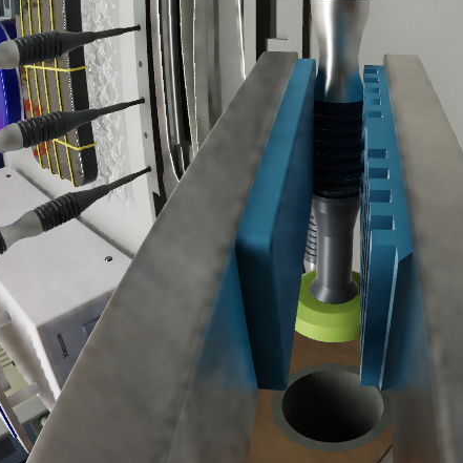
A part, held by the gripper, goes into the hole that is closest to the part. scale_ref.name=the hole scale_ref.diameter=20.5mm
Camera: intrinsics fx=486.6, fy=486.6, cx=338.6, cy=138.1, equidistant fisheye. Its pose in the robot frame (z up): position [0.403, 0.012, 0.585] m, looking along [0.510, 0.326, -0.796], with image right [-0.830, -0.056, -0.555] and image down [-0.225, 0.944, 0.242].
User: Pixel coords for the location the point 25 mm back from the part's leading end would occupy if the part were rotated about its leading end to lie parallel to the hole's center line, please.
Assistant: (334, 197)
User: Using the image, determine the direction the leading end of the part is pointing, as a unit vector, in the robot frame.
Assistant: [-0.04, 1.00, -0.01]
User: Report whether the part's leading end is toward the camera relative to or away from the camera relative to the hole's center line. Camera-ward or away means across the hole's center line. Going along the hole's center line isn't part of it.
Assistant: away
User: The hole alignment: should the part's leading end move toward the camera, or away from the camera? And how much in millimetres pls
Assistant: 9 mm toward
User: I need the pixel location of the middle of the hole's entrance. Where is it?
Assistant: (332, 403)
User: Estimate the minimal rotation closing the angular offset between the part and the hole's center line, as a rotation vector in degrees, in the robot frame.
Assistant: [1, 0, 1]
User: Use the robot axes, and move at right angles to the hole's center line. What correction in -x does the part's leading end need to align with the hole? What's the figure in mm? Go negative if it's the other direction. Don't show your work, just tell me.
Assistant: 5
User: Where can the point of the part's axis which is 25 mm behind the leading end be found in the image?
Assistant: (335, 198)
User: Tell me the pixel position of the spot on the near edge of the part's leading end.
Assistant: (333, 345)
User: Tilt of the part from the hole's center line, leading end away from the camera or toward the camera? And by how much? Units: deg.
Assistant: 1 degree away
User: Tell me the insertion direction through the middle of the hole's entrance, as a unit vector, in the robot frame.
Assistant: [-0.05, 1.00, 0.00]
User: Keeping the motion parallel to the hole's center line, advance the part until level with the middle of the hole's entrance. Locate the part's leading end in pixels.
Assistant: (333, 374)
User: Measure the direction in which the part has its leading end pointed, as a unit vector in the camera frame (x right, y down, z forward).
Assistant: [-0.02, 0.95, 0.31]
